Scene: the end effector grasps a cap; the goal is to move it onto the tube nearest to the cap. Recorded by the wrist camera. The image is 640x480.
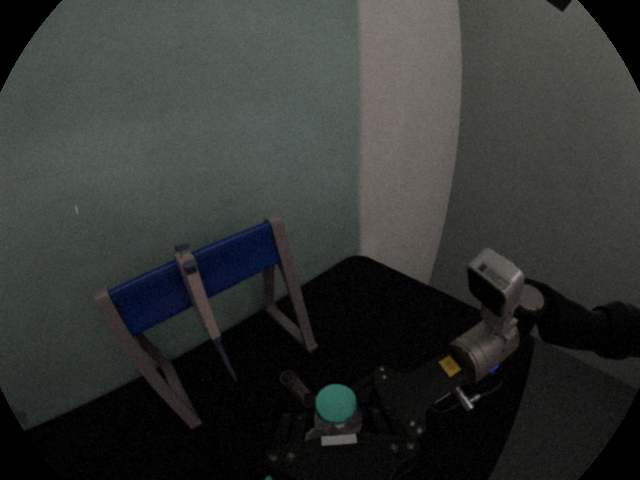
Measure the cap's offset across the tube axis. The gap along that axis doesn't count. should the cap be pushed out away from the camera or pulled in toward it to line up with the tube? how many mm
pulled in toward the camera, 2.7 mm

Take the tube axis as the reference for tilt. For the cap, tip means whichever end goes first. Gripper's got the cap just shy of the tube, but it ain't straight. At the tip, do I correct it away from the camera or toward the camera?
Toward

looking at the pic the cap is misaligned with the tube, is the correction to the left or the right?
to the right
